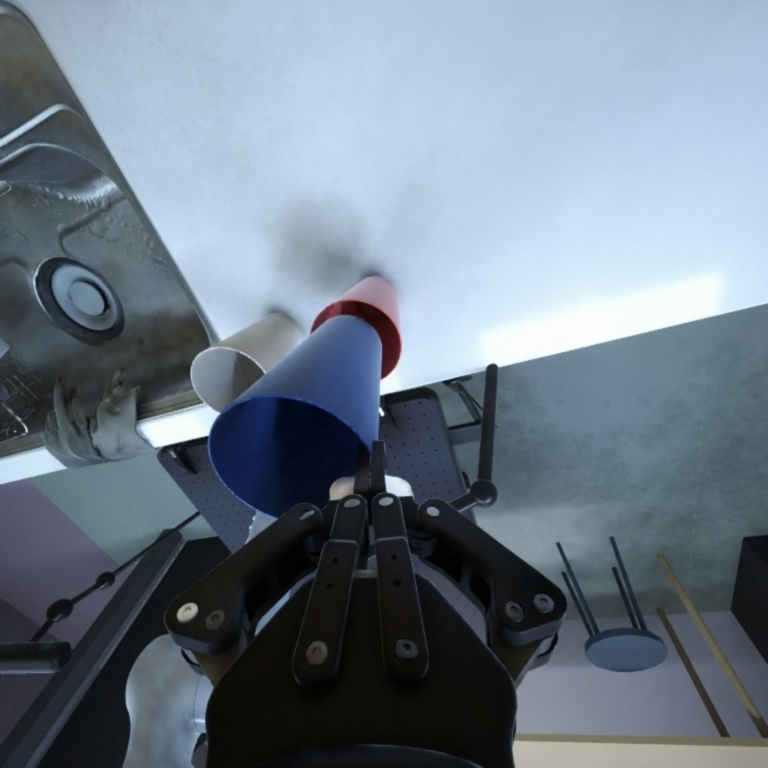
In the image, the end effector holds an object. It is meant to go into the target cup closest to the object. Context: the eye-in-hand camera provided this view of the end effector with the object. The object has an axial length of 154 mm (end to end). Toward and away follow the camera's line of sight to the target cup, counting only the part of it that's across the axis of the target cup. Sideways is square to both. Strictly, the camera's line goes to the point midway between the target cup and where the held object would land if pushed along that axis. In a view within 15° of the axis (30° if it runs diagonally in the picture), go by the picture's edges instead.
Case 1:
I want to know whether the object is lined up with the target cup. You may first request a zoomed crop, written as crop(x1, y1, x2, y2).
crop(200, 230, 500, 530)
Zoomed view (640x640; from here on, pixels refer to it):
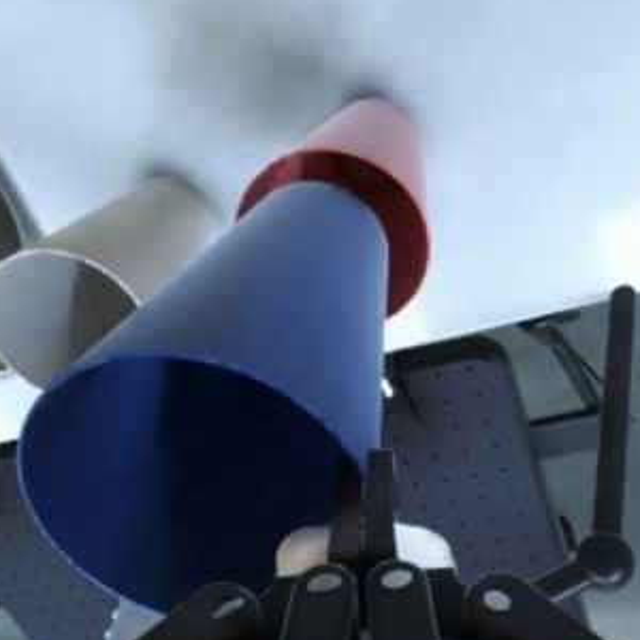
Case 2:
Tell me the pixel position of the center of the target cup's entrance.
(331, 246)
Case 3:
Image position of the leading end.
(317, 247)
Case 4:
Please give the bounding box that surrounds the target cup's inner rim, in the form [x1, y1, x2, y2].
[236, 150, 428, 329]
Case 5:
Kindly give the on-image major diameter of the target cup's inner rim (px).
195 px
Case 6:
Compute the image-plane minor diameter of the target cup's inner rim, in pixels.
174 px
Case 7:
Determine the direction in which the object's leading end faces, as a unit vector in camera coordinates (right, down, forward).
[0.12, -0.51, 0.85]
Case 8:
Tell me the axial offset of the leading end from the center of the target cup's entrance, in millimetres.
26.1 mm
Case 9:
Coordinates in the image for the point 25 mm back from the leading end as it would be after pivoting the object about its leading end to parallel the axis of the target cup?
(305, 274)
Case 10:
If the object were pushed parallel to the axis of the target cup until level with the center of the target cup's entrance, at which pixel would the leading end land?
(329, 224)
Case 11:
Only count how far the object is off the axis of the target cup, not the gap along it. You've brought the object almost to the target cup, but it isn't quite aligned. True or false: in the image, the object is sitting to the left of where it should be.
True
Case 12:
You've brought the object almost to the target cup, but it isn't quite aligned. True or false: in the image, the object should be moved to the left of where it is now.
False
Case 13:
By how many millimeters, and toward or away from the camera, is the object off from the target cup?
9.4 mm toward the camera.
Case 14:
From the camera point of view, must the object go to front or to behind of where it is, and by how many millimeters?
To behind, 9.4 mm
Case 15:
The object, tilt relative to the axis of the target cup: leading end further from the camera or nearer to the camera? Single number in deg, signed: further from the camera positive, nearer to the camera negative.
0
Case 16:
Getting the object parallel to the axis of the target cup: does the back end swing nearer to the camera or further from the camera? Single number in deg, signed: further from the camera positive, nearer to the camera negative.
0
